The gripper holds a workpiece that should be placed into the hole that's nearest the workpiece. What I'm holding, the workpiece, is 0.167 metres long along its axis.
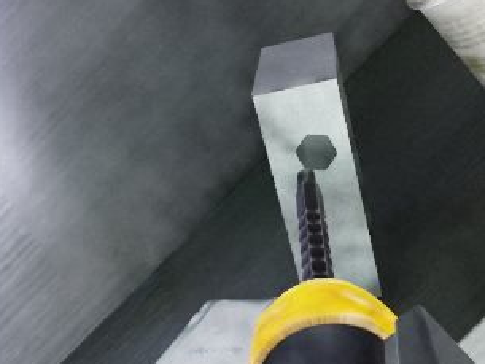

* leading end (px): (306, 170)
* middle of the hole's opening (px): (316, 152)
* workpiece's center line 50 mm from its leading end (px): (319, 281)
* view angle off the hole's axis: 20°
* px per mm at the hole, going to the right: 4.2
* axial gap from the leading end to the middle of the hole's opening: 5 mm
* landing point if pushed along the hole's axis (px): (306, 163)
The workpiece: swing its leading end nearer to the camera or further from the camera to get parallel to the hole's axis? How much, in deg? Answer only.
further, 4°
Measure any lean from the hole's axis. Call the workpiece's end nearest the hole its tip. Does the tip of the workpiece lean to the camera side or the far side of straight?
It leans to the camera side, by 4°.
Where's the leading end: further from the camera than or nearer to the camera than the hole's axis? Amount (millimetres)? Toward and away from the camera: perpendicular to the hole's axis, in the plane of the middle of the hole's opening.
further, 3 mm
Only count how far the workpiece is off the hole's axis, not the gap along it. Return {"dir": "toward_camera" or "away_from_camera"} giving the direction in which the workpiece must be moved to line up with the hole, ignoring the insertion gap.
{"dir": "toward_camera"}
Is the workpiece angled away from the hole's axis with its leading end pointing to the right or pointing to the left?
left
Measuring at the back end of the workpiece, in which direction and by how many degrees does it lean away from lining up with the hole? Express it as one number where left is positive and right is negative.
-3°
